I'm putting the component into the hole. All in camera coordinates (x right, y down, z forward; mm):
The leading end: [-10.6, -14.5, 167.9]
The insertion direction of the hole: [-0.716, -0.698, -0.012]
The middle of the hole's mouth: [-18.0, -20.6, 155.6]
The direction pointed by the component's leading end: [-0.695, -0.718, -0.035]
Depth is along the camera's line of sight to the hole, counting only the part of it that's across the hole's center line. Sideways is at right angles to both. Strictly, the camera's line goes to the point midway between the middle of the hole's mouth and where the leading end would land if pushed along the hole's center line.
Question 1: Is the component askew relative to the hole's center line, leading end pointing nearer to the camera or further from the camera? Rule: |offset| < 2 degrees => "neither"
neither
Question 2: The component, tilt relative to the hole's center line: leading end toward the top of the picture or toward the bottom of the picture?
Up
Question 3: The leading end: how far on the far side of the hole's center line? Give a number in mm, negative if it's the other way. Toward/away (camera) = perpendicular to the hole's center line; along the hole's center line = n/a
+12
